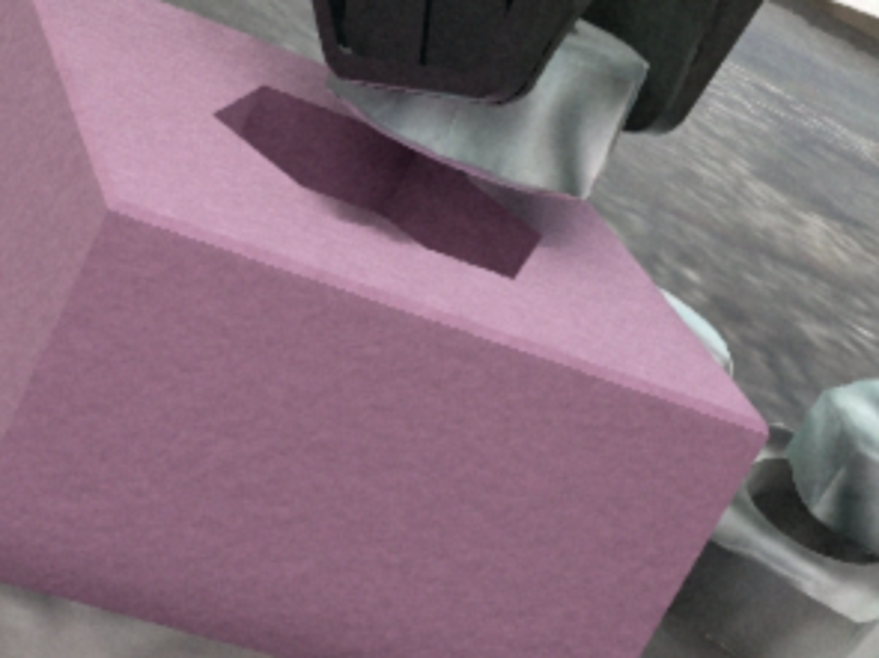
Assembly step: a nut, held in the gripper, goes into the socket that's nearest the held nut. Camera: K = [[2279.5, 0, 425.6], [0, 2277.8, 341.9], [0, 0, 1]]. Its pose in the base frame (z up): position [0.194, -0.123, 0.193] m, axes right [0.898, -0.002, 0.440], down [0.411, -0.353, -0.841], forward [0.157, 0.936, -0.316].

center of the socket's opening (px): (383, 177)
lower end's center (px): (462, 142)
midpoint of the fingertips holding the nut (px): (494, 72)
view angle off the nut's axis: 79°
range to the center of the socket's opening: 15.1 cm
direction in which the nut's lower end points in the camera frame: [-0.37, 0.89, 0.27]
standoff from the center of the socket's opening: 2.7 mm
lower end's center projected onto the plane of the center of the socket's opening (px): (445, 177)

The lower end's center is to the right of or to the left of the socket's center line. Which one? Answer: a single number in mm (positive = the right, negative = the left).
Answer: 3.7

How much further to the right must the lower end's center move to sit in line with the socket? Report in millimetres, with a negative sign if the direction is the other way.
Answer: -3.7

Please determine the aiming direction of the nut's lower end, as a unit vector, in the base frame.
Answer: [0.08, -0.06, -1.00]

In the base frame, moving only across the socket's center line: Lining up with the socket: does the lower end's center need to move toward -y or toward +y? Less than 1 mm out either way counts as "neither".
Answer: -y

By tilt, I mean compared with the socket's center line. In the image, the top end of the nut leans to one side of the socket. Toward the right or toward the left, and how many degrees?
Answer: Toward the left, 5°

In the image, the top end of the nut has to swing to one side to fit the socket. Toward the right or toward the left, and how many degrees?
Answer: Toward the right, 5°

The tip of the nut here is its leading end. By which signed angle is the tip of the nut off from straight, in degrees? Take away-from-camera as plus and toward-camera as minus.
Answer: -3°

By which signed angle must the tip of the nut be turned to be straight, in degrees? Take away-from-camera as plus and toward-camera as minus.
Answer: +3°

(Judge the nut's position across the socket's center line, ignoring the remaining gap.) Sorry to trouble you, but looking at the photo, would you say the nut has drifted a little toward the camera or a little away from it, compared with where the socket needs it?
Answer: away

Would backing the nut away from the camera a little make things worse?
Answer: Yes

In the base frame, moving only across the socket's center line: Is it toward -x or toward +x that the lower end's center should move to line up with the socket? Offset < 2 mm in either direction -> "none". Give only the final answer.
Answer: -x

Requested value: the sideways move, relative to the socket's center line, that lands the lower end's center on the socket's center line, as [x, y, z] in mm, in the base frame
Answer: [-4.6, -7.0, 0.0]
